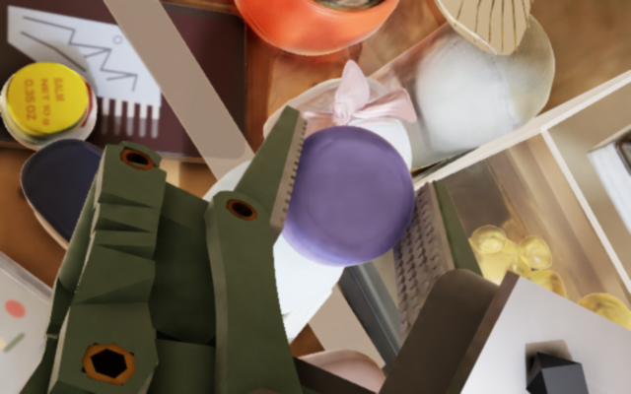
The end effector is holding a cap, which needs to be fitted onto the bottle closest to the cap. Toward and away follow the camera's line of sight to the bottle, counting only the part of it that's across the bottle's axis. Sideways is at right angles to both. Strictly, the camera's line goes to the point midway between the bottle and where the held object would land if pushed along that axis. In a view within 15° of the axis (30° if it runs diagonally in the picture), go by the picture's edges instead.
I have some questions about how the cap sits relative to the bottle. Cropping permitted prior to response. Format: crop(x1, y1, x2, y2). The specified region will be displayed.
crop(200, 70, 420, 290)
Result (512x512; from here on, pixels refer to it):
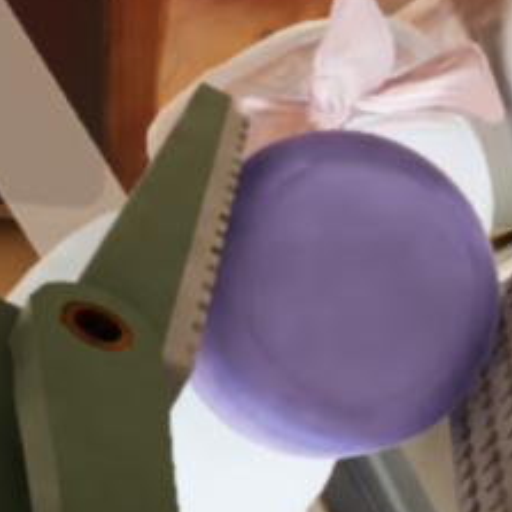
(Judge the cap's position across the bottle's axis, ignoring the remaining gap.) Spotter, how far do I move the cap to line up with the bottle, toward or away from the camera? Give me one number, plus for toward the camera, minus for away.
-4 mm
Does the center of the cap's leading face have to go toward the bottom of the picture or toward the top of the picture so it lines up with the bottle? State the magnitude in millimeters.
0 mm
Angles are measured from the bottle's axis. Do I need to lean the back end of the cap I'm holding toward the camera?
No.
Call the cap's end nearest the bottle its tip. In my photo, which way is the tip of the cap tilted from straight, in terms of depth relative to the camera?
Away from the camera
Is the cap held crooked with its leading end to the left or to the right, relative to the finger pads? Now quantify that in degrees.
0 degrees
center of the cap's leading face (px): [317, 304]
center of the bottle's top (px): [267, 330]
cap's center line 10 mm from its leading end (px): [339, 291]
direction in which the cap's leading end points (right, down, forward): [-0.25, 0.17, 0.95]
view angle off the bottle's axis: 24 degrees
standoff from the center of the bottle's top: 29 mm
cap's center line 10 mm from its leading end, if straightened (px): [346, 287]
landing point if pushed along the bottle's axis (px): [246, 344]
